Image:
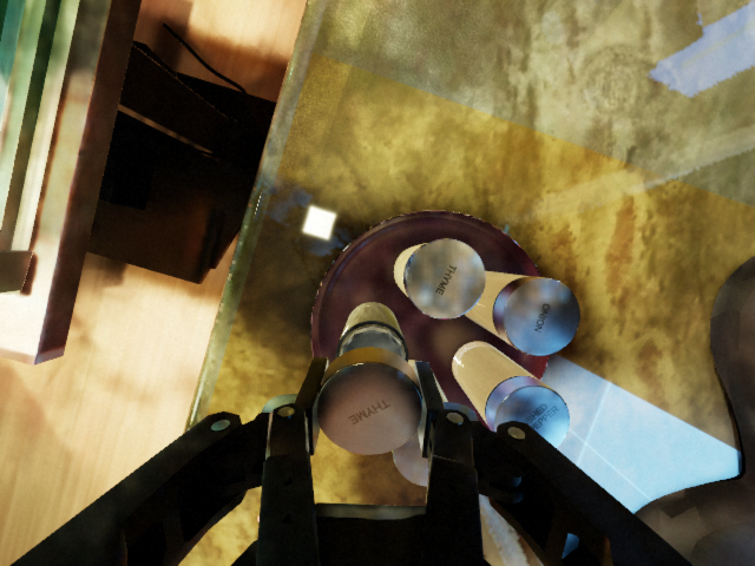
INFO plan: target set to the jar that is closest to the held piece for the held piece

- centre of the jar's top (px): [372, 363]
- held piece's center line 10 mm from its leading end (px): [369, 406]
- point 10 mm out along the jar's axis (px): [372, 370]
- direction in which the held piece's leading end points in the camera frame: [0.01, -0.24, 0.97]
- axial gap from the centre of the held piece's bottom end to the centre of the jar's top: 35.8 mm
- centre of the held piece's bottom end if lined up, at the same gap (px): [372, 391]

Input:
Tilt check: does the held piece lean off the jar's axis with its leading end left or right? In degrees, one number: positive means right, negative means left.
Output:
1

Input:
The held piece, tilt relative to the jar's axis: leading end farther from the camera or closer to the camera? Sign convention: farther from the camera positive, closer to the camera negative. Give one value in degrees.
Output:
-9

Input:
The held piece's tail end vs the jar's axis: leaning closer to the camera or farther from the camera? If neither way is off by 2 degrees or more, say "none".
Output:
farther
